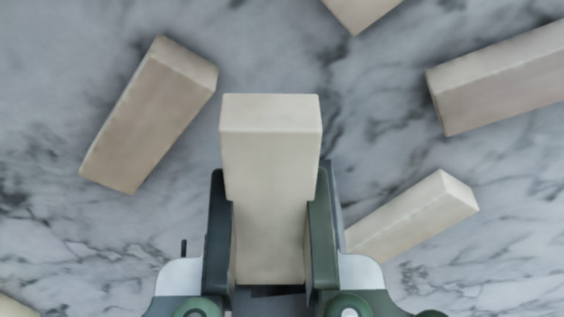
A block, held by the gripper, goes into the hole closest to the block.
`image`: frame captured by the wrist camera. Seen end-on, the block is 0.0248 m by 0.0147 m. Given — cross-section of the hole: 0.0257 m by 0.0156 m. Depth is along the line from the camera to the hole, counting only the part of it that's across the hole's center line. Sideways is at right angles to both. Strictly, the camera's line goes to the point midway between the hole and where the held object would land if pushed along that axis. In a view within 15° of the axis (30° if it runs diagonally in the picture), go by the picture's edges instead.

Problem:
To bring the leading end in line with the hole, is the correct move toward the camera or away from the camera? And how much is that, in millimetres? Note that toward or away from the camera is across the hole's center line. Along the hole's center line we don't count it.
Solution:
Toward, 1.8 mm

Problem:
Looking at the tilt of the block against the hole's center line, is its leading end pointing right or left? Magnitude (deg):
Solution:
Left, 13°

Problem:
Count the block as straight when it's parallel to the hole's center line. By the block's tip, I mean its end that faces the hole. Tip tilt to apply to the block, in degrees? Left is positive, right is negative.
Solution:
-13°
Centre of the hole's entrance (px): (283, 275)
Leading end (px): (270, 267)
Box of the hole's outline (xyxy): [250, 254, 318, 298]
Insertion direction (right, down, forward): [0.22, 0.66, 0.71]
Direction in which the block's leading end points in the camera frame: [-0.02, 0.70, 0.72]

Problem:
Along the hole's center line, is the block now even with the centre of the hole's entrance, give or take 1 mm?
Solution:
No
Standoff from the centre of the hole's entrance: 6.9 mm
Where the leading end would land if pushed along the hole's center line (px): (274, 275)
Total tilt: 14°
